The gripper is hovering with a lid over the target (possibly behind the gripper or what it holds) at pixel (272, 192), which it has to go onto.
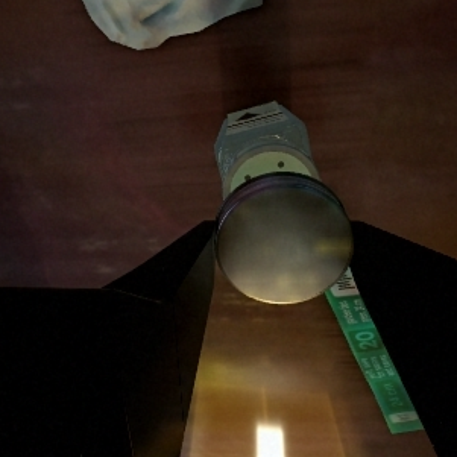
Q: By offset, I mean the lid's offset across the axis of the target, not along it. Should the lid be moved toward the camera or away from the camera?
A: toward the camera
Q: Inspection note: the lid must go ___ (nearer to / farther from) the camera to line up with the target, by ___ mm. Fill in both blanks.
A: Nearer to, 6.9 mm
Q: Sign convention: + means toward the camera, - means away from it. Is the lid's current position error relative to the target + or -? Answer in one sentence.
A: The error is -.
